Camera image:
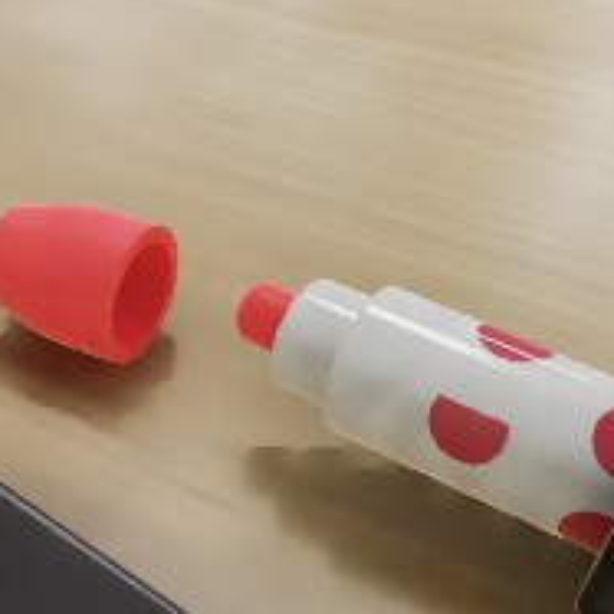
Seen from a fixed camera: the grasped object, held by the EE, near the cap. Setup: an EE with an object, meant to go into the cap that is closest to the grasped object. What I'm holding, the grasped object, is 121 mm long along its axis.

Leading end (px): [246, 306]
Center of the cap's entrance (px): [142, 295]
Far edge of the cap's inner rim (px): [164, 301]
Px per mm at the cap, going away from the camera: 3.6
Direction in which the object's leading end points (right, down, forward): [-0.88, -0.36, 0.31]
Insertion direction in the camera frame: [-0.93, -0.28, 0.22]
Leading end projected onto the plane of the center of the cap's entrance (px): [123, 267]
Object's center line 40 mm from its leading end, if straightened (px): [592, 417]
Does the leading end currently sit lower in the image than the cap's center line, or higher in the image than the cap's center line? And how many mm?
Higher, 2.4 mm
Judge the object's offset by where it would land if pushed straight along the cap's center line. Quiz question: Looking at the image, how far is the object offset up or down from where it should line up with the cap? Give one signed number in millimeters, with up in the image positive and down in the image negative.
+2.4 mm
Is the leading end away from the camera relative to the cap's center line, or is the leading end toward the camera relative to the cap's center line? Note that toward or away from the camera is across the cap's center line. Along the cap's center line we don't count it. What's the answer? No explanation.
Toward
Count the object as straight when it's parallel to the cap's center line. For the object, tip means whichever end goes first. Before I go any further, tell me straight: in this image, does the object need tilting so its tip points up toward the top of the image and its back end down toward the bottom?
No
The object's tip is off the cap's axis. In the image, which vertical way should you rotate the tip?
Down
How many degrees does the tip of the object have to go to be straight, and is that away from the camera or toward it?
4.6°, toward the camera
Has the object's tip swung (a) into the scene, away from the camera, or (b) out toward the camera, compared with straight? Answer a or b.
a
